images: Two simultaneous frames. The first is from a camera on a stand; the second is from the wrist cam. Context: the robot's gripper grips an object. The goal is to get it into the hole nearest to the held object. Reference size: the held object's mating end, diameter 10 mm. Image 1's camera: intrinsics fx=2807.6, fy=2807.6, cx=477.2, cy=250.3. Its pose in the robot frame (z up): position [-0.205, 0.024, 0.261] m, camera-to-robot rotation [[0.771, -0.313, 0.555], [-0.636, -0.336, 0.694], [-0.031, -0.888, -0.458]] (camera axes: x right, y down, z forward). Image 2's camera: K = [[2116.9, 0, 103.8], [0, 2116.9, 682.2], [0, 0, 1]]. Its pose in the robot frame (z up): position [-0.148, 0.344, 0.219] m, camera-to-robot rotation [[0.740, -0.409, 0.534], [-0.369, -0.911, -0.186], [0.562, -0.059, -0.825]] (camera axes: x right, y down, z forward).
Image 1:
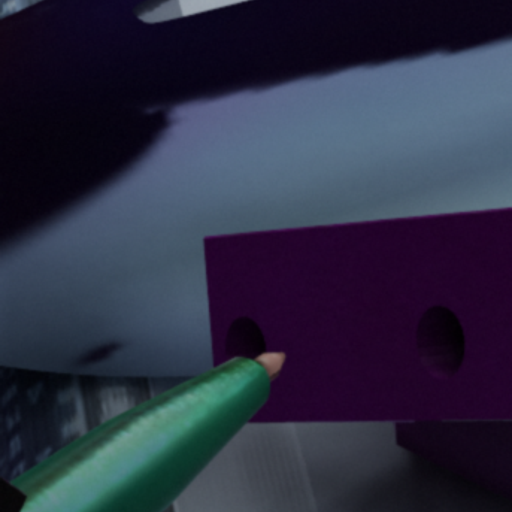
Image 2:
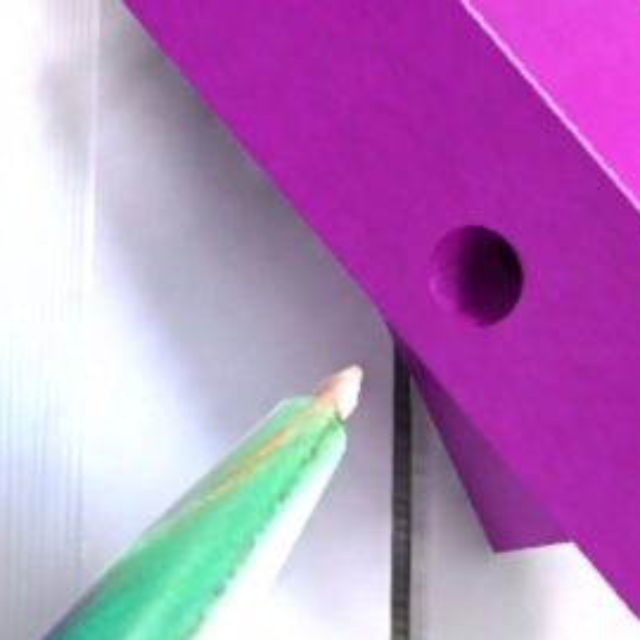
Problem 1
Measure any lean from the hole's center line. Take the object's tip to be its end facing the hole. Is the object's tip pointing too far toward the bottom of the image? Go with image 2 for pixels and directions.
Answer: No
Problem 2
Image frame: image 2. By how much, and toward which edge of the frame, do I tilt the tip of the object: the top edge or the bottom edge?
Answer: 18° toward the bottom edge
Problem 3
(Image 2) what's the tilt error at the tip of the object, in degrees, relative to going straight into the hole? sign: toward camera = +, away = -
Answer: +17°
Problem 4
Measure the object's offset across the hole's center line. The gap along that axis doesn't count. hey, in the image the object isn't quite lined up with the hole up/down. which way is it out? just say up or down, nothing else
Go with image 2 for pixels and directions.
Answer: down
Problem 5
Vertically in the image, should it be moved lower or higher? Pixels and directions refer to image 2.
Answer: Higher
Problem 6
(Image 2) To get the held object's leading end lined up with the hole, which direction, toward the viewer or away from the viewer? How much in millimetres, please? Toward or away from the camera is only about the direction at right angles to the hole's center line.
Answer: 1.3 mm away
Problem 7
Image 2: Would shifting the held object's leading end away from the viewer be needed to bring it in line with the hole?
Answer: yes
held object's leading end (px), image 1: (282,355)
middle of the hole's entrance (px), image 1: (440,342)
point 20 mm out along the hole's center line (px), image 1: (339,353)
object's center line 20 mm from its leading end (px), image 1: (204,413)
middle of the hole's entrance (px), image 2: (475,276)
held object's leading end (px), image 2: (357,370)
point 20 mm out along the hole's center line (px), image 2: (393,321)
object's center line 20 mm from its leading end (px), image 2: (255,501)
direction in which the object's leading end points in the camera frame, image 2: [0.55, -0.70, 0.46]
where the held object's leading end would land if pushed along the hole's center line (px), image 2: (495,291)
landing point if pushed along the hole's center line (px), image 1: (451,337)
